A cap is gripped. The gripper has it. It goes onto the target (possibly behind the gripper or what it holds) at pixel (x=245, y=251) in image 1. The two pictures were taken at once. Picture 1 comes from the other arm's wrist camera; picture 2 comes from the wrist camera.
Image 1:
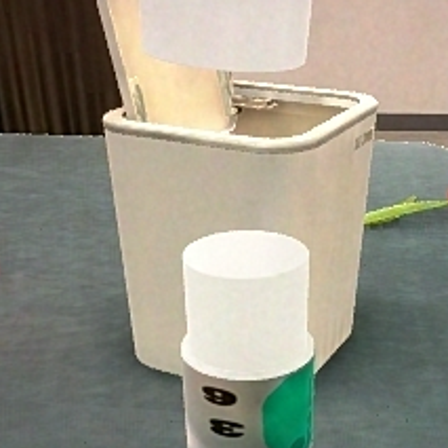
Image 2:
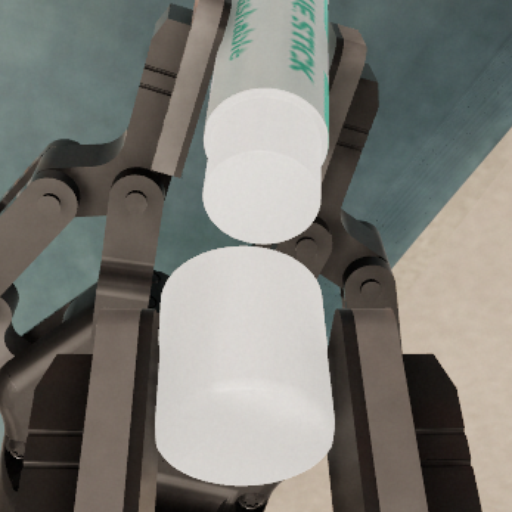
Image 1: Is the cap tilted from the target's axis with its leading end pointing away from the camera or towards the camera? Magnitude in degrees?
0 degrees

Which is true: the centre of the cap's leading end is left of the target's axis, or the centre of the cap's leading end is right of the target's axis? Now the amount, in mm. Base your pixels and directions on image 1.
2.7 mm left

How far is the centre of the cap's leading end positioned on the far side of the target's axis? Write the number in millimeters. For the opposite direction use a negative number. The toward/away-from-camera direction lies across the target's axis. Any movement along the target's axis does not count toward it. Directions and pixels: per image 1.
3.1

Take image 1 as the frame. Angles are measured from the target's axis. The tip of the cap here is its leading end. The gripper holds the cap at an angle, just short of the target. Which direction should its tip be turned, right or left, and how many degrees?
Right, 5 degrees

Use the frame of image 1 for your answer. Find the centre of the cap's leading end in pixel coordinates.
[223, 54]

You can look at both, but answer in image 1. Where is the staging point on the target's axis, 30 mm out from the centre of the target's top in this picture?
[242, 45]

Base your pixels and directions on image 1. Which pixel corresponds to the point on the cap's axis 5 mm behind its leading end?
[225, 15]

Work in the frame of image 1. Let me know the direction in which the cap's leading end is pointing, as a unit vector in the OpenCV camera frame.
[-0.08, 0.82, 0.56]

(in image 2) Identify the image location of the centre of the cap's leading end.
[241, 303]

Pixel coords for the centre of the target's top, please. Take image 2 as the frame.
[261, 200]

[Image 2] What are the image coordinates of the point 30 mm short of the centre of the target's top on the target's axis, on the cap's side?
[252, 329]

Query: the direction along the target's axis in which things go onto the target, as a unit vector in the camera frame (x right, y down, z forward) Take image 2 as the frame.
[0.06, -0.72, 0.69]

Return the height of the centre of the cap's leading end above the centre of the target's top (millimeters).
28.3

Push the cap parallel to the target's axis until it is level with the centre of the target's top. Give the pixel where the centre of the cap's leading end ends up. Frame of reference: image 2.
[251, 182]

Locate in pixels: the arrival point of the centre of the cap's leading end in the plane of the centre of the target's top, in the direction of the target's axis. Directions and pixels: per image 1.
[228, 244]
